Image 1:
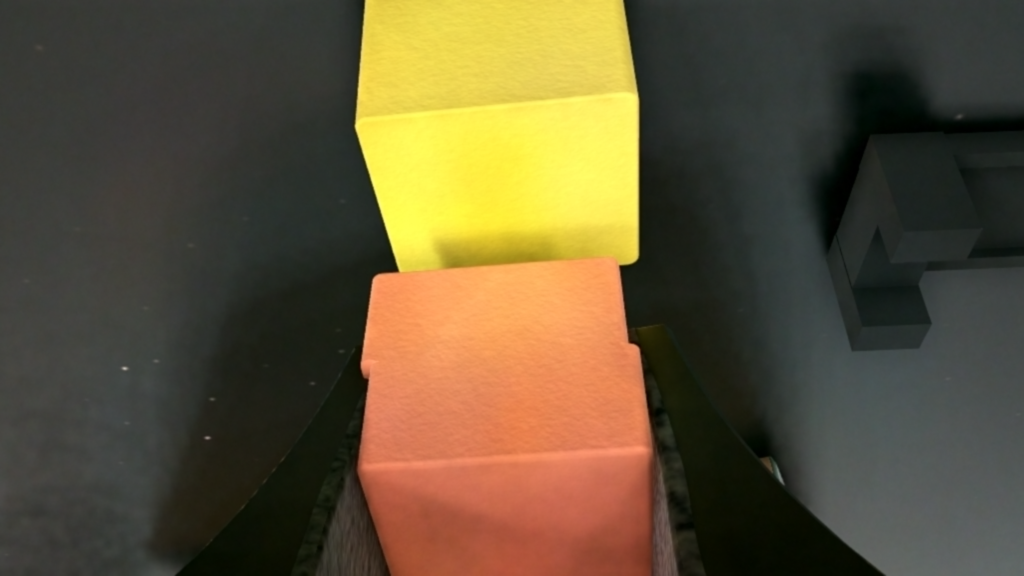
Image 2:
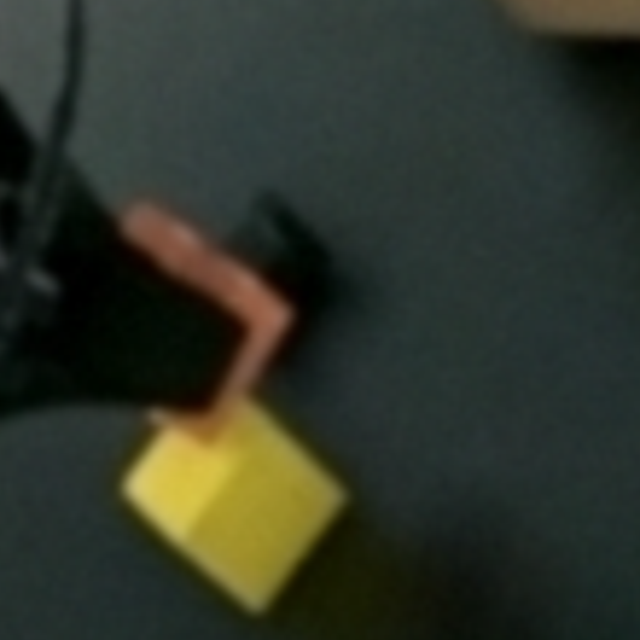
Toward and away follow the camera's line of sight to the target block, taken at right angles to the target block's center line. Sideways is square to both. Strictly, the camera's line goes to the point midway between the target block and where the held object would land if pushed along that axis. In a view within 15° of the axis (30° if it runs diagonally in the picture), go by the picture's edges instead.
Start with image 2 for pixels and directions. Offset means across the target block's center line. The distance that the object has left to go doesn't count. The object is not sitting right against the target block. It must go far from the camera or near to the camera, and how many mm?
Far from the camera, by 2.2 mm.
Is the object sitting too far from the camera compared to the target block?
No
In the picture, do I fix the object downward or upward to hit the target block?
Fix it downward in the picture.
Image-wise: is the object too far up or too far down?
Too far up
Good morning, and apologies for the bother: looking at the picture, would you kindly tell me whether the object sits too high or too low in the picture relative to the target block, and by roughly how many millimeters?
Too high, by 20.0 mm
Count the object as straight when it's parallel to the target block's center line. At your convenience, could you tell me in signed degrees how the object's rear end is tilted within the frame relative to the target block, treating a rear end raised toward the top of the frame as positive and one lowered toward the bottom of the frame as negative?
-11°
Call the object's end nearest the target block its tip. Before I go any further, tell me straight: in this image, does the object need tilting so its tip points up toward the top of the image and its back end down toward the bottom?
No
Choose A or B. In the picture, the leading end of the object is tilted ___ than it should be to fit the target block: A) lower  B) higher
B
